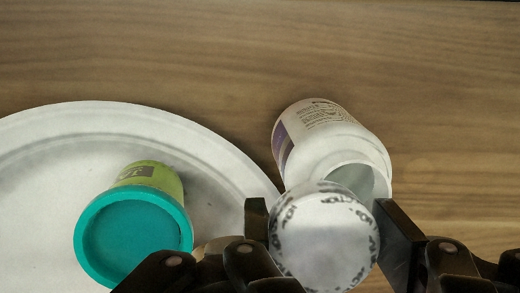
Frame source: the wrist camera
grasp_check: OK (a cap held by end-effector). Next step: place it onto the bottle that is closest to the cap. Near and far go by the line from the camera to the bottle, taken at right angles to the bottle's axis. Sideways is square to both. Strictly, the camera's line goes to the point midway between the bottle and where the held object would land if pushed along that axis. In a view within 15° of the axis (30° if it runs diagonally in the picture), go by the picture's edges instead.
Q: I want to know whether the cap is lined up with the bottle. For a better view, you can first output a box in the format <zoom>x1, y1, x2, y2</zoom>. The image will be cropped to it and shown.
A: <zoom>190, 33, 450, 293</zoom>
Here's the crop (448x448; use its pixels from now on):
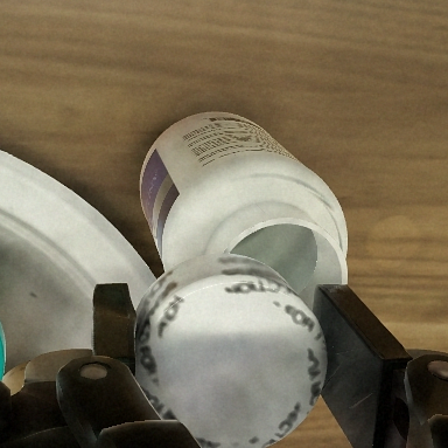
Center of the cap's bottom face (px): (216, 334)
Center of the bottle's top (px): (280, 284)
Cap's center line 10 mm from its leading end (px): (224, 353)
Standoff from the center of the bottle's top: 3.1 mm
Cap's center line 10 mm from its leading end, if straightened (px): (225, 356)
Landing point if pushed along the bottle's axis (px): (213, 327)
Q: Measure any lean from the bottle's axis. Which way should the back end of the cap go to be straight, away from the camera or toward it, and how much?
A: Away from the camera, 5 degrees.
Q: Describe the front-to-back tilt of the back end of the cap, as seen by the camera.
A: Leaning toward the camera
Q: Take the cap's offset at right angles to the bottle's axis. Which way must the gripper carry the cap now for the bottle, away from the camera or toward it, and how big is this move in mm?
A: Toward the camera, 1.7 mm.
